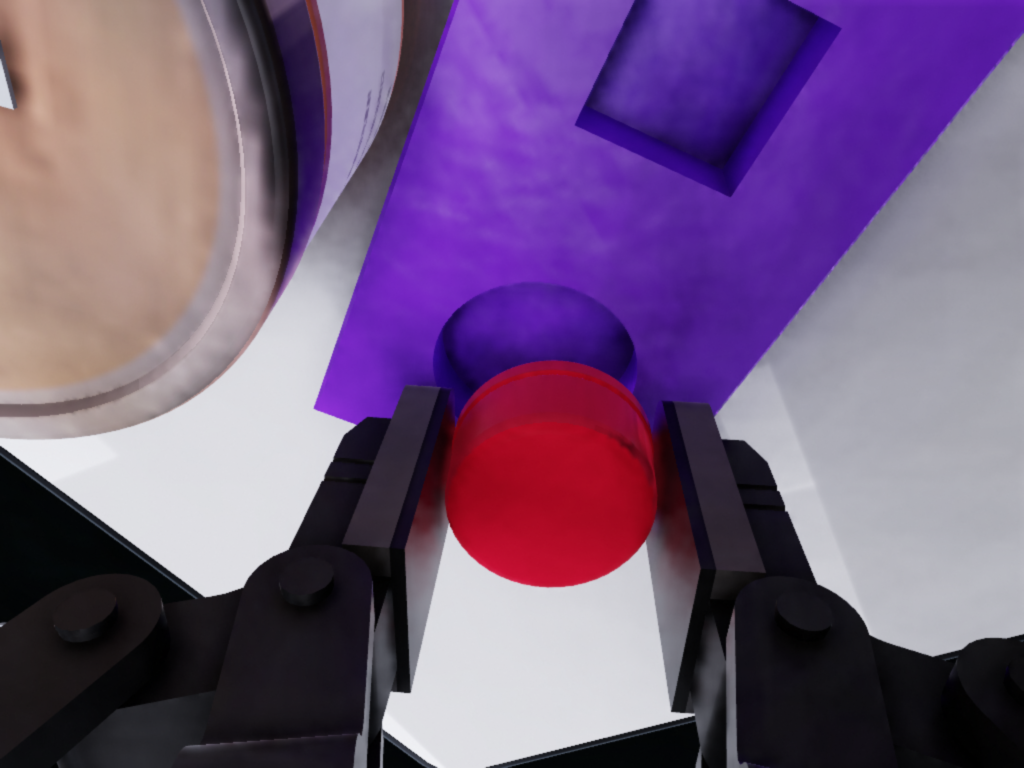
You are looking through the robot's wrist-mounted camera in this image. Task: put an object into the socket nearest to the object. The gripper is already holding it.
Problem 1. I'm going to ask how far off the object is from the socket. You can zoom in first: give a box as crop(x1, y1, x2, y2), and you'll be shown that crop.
crop(400, 220, 780, 600)
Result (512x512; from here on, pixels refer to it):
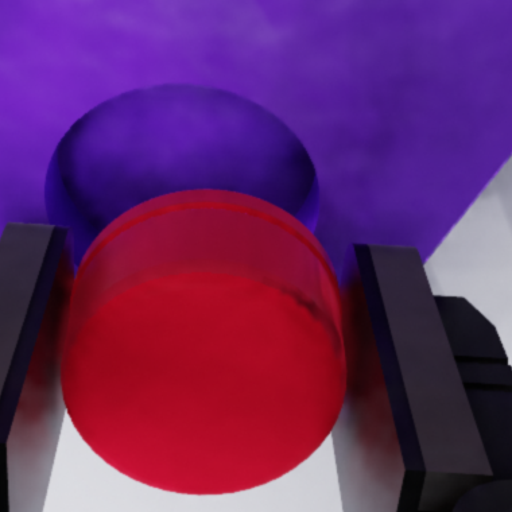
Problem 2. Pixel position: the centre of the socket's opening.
(180, 205)
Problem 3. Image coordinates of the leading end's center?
(204, 308)
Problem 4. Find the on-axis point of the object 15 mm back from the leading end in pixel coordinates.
(200, 393)
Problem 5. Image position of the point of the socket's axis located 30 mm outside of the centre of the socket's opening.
(158, 394)
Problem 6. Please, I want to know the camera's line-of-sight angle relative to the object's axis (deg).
34 degrees
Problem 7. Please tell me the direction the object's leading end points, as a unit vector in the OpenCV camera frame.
[0.07, -0.49, 0.87]
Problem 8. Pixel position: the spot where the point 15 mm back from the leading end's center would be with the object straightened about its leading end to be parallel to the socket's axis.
(196, 409)
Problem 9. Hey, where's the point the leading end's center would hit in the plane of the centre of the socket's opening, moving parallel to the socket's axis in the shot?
(209, 242)
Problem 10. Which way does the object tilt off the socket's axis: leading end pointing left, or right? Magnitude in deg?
left, 1 degree
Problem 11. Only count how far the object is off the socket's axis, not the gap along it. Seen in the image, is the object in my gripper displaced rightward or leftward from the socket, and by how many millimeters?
Rightward, 3.9 mm
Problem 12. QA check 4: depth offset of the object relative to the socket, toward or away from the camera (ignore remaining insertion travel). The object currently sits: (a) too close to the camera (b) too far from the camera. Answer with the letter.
b
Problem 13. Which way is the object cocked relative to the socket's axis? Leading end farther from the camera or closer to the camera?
farther
